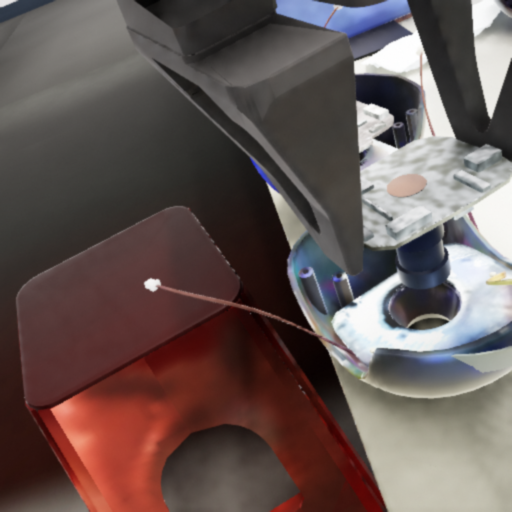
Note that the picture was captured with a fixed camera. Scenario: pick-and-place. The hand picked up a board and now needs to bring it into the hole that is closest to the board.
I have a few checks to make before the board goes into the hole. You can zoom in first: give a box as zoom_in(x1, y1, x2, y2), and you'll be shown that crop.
zoom_in(222, 90, 512, 380)
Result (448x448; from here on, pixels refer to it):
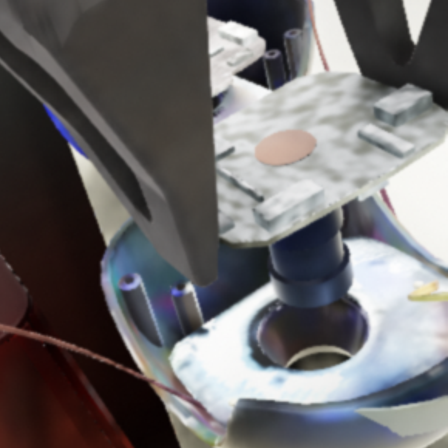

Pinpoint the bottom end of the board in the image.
(312, 282)

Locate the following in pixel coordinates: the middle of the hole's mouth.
(312, 328)

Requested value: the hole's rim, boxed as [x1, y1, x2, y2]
[257, 291, 370, 369]

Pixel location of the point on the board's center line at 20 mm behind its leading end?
(296, 205)

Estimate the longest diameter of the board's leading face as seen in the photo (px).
82

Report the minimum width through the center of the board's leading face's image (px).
52

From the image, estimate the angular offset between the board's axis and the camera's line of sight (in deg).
48

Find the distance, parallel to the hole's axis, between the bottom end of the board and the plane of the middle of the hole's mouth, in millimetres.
16.2 mm

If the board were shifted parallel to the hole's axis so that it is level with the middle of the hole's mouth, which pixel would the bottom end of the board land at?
(323, 337)

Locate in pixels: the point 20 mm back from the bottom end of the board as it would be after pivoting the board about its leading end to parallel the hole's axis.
(298, 205)

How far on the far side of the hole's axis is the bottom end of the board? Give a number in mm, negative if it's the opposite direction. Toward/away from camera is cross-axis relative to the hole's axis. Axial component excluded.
-3.0

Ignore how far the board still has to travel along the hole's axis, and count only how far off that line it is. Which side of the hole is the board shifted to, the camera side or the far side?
The camera side, 3.0 mm.

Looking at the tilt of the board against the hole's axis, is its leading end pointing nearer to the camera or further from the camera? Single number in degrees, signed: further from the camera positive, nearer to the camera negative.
-1

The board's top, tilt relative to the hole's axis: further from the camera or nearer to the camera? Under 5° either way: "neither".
neither
